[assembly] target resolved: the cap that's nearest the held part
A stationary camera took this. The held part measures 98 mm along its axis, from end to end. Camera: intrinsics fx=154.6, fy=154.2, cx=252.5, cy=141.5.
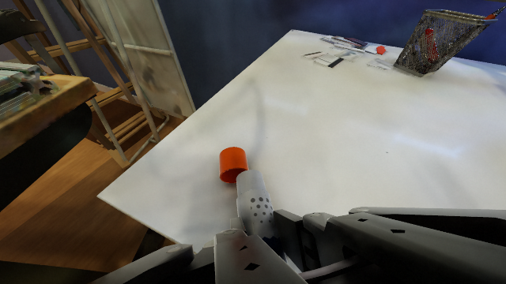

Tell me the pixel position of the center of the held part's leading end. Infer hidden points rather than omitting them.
[249, 178]
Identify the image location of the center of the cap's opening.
[234, 176]
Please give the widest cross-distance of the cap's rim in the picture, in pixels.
28 px
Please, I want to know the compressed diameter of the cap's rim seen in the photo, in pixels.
14 px
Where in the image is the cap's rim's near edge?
[233, 168]
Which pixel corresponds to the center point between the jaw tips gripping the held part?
[259, 230]
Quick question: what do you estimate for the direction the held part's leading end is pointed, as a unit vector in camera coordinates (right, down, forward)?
[-0.17, -0.66, 0.73]
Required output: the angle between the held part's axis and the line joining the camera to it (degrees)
56°
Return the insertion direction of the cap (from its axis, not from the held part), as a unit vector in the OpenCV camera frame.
[-0.17, -0.74, 0.66]
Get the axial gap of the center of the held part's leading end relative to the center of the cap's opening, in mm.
4.8 mm
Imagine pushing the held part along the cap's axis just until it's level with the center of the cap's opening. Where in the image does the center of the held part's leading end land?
[248, 173]
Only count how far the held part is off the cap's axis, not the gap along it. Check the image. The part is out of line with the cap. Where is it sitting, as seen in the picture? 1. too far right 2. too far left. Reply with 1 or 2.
1
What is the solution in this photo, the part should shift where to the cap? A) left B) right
A
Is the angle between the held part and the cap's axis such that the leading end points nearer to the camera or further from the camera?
further
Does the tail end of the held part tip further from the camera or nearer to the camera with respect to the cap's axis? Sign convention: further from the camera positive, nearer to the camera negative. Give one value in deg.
-6
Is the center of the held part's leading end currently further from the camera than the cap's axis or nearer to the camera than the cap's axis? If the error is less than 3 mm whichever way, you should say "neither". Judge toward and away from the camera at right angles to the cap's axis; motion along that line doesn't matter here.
neither
